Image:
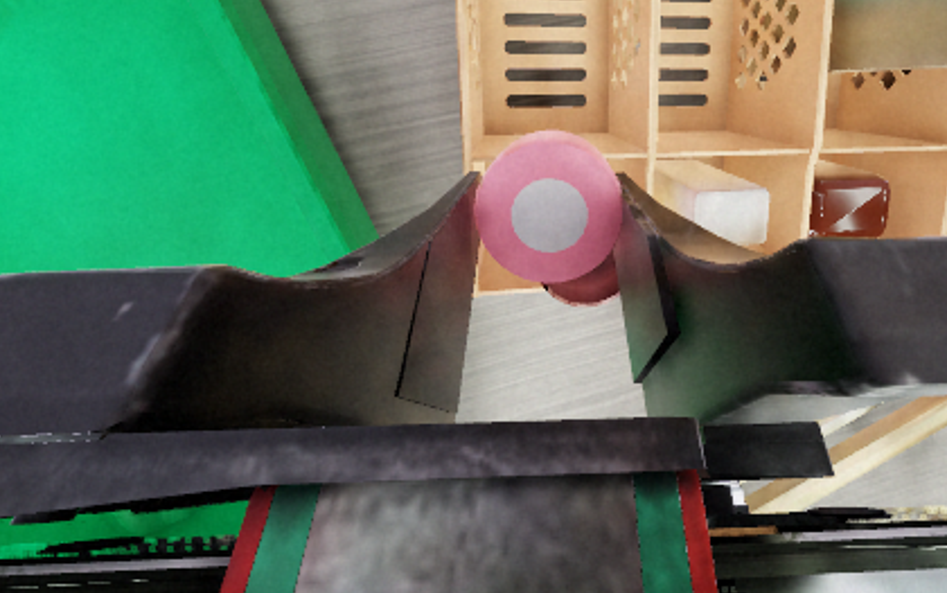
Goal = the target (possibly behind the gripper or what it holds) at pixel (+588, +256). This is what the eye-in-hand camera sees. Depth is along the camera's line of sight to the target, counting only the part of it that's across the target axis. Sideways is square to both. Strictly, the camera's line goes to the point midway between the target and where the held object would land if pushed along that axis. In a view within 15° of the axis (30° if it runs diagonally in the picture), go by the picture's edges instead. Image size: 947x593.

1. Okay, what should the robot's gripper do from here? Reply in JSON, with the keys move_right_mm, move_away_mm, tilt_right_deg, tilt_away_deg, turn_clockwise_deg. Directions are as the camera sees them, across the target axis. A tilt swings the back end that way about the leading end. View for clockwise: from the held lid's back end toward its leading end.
{"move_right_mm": 4.0, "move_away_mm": 29.6, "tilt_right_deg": 6, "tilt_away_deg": 2, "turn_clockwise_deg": 0}
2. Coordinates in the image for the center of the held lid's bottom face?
(551, 194)
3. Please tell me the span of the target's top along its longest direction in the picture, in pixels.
111
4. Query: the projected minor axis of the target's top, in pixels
102
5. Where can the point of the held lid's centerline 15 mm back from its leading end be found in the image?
(550, 206)
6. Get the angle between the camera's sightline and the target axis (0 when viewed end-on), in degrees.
24.8
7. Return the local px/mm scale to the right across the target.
2.7
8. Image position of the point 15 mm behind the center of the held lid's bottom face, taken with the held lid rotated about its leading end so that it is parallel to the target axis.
(555, 206)
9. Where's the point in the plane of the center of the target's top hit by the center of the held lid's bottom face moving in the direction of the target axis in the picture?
(549, 189)
